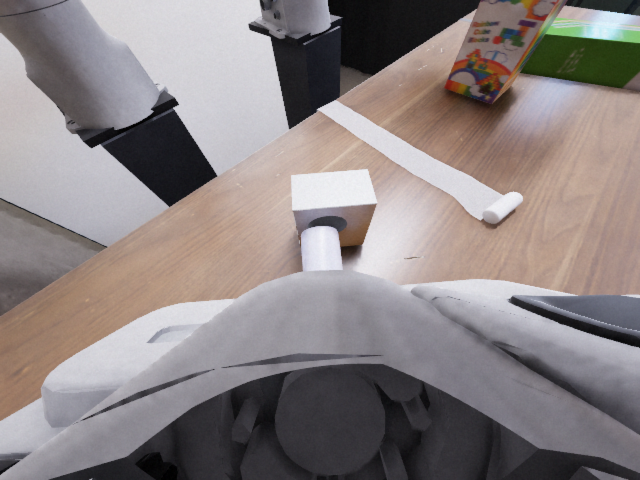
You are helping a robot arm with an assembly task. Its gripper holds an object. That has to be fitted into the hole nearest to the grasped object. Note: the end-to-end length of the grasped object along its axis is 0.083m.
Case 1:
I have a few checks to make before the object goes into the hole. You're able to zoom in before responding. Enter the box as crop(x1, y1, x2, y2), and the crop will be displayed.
crop(250, 180, 350, 280)
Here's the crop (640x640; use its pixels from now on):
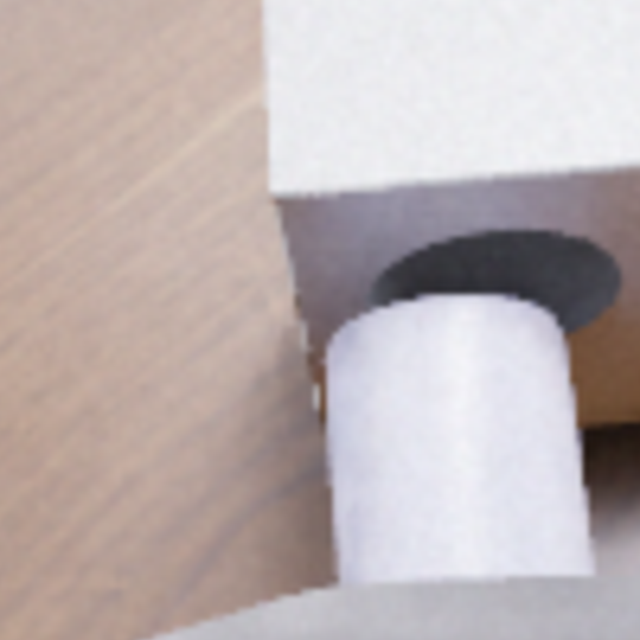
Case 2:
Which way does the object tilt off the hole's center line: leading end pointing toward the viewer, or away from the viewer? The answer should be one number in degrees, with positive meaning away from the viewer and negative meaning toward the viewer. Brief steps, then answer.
If it were straight, the object would be seen about 59° from end-on
It's seen about 63° from end-on
Its back end leans 63 - 59 = 4° away from the viewer, so its leading end points toward the viewer
So: -4
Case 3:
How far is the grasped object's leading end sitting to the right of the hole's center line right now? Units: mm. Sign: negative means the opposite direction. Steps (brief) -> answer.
Leading end at [443, 340], hole at [494, 296]
Gap along the axis ≈ 4.2 mm
Pushed straight in, it lands at [441, 316]
Its miss has a component of 55.3 px to the left
Scale that way ≈ 6.76 px/mm
Offset = 55.3 / 6.76 = 8.2 mm
So: -8.2
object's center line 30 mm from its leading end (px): [461, 533]
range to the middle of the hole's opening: 19.4 cm
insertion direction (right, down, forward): [-0.09, -0.87, 0.49]
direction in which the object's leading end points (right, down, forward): [-0.09, -0.90, 0.42]
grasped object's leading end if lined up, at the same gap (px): [497, 320]
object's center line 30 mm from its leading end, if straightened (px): [462, 527]
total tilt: 5°
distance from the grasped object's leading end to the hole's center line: 9.1 mm
